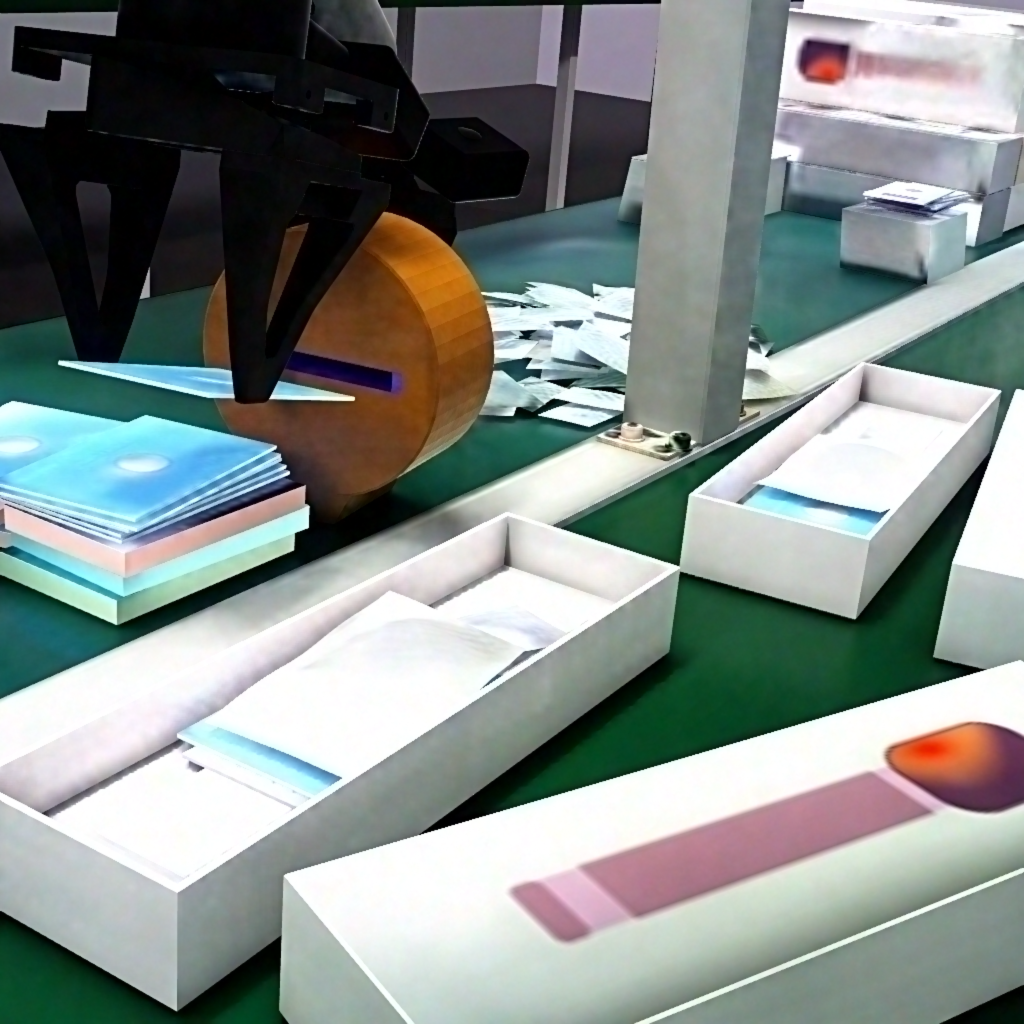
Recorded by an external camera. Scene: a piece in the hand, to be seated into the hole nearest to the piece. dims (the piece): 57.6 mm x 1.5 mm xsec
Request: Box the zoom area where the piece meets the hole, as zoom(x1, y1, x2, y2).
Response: zoom(30, 130, 490, 590)
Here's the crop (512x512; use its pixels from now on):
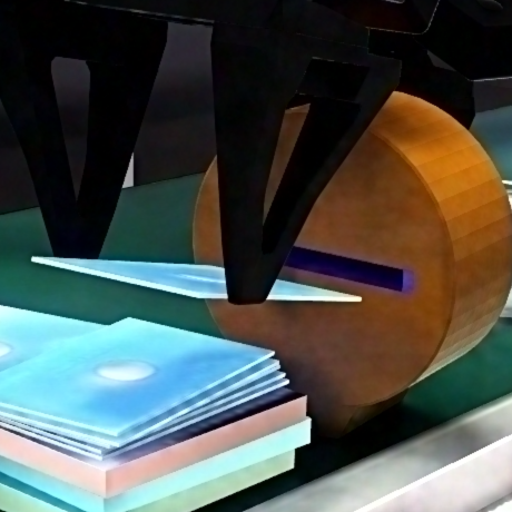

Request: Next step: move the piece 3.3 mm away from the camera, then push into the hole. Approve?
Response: No. Swing the piece's back end 13.6° down in the image and 5.6° away from the camera, pivoting on its leading end. Then make that move, and push it straight in.

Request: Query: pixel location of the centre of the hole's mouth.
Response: (319, 262)

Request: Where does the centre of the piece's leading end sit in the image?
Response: (284, 283)

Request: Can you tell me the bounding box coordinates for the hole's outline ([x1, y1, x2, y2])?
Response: [238, 234, 403, 291]

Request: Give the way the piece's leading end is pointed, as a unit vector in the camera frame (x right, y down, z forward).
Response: [0.42, -0.05, 0.91]

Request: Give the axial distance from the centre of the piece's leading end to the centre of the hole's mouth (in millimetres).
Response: 27.2

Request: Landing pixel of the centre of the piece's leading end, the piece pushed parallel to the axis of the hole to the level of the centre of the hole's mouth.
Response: (328, 264)
